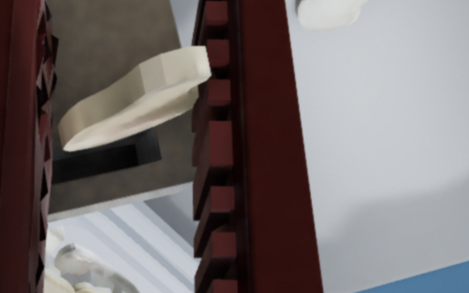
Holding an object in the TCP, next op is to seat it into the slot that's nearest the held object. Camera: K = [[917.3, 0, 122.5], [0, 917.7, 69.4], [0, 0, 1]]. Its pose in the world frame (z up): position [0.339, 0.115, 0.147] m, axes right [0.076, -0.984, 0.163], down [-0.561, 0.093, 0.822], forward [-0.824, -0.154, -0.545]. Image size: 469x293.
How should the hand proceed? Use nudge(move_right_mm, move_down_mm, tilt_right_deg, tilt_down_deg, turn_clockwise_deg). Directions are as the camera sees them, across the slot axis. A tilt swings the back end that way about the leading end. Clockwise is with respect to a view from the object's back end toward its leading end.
nudge(0.3, 0.3, 0, 0, 6)

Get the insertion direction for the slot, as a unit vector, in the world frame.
[-0.92, 0.00, -0.38]

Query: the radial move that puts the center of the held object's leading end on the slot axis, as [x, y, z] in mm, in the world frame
[-0.1, -0.3, 0.3]

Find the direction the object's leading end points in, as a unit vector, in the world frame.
[-0.93, -0.01, -0.38]

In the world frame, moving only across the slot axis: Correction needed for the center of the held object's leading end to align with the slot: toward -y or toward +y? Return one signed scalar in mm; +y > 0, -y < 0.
-0.3
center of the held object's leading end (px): [119, 128]
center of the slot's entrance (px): [98, 155]
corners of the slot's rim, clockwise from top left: [33, 151], [155, 124], [163, 160], [40, 187]

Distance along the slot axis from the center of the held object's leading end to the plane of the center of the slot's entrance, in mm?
Hard to tell from nearly end-on: about 14 to 29 mm. A side view would help.
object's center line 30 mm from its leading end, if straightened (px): [162, 79]
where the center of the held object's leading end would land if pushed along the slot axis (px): [96, 153]
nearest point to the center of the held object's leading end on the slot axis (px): [121, 130]
